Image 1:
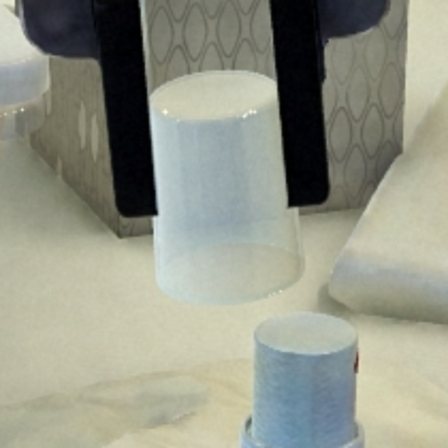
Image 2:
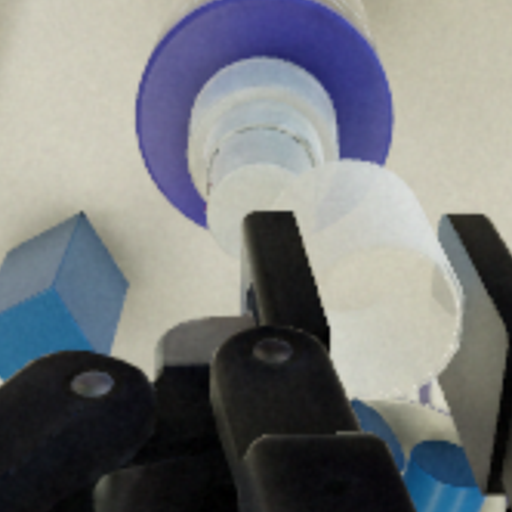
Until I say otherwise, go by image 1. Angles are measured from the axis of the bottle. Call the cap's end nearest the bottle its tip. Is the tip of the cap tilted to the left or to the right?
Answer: The tip is tilted to the right.

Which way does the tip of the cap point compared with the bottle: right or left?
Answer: Right

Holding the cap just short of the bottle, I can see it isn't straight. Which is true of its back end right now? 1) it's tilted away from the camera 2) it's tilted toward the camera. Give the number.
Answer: 2

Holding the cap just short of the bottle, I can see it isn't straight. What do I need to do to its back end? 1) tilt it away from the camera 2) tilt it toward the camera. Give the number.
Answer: 1

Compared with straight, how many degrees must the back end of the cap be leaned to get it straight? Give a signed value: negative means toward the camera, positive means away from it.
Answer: +3°

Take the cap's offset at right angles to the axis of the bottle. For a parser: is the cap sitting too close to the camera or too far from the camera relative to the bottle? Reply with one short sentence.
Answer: It is too close to the camera.

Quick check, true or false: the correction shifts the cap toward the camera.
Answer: False

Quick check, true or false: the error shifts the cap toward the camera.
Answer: True

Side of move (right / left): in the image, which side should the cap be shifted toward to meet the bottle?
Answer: Right

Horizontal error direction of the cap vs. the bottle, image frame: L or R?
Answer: L
